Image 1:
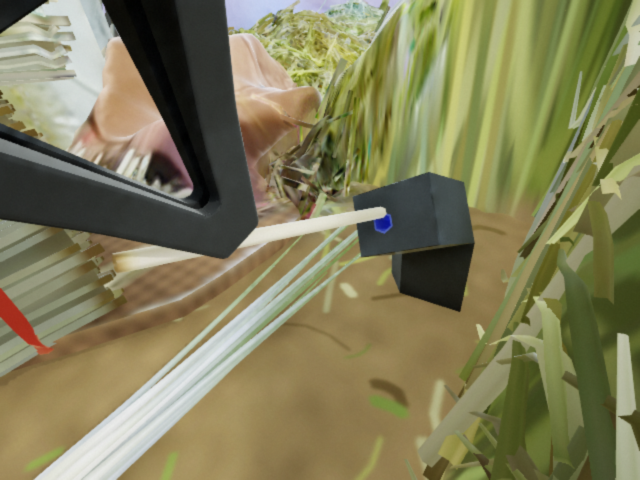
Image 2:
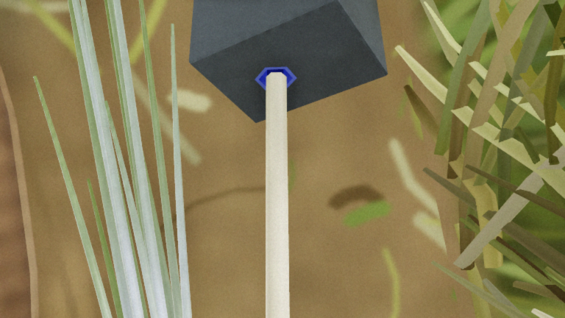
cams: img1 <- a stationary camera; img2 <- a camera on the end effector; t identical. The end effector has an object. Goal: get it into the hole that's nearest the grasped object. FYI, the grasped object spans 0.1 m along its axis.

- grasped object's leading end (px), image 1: (382, 212)
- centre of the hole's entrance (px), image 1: (382, 222)
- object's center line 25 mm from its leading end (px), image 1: (341, 219)
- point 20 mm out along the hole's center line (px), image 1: (354, 221)
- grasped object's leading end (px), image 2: (276, 76)
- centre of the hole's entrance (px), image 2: (275, 78)
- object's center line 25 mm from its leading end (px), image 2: (276, 177)
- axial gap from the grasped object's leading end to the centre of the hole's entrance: 3.3 mm
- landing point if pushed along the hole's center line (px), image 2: (276, 66)
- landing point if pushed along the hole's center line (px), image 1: (386, 212)
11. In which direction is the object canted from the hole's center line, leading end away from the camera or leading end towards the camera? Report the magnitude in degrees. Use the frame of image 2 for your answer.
10° towards
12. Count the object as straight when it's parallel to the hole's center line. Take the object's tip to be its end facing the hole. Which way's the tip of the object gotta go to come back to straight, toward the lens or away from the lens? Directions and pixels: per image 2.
Away
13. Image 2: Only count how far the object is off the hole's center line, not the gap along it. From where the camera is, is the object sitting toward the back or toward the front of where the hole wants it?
front
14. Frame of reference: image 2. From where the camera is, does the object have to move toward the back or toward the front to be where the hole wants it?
back
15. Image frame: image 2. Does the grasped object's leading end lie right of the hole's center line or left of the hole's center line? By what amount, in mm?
0.1 mm right
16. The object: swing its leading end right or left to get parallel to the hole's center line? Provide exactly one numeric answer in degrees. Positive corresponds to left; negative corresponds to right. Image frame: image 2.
1
